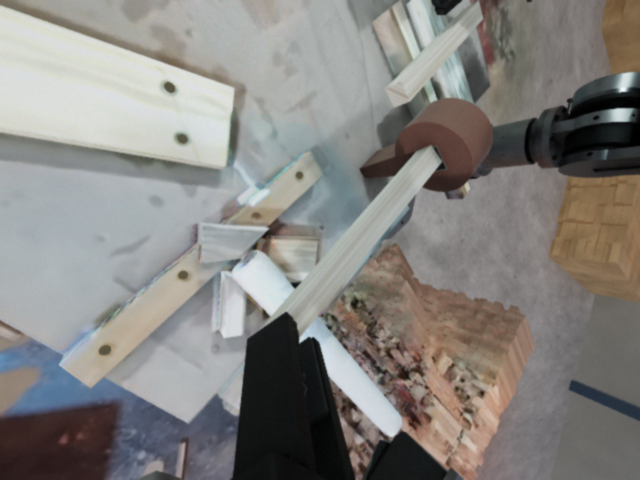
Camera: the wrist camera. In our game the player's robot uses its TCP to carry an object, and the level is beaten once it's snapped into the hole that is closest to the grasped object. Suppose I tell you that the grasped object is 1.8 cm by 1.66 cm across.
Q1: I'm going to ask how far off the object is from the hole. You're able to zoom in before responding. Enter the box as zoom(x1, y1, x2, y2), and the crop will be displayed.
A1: zoom(360, 120, 460, 220)
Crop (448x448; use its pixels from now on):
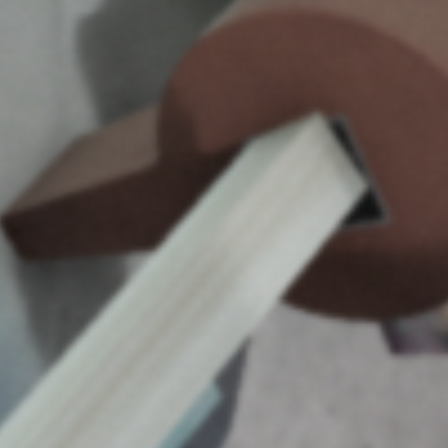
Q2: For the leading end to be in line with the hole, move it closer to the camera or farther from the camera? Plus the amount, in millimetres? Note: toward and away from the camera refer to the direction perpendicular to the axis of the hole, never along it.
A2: 2.6 mm farther
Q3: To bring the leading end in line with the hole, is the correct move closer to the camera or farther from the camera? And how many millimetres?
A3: 2.6 mm farther
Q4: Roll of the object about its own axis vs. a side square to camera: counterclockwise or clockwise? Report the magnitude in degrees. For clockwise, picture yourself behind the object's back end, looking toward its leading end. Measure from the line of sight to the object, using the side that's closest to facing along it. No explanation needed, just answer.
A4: 22.8 deg clockwise
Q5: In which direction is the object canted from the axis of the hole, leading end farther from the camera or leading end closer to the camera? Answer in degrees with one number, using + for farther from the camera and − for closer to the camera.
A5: 0.1
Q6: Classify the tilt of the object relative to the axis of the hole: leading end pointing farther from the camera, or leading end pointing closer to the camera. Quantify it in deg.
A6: 0.1 deg farther
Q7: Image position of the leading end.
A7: (309, 163)
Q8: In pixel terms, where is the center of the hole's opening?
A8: (315, 180)
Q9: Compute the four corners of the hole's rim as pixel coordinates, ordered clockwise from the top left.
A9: (248, 143), (340, 120), (384, 218), (293, 233)
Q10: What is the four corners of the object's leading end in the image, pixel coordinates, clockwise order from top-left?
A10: (251, 141), (318, 109), (369, 186), (301, 212)
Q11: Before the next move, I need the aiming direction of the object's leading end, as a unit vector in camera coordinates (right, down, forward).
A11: [0.64, -0.70, 0.33]
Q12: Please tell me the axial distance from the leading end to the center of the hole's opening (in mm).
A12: 0.2
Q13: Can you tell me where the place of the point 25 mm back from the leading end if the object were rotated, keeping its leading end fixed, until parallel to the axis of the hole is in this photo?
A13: (241, 243)
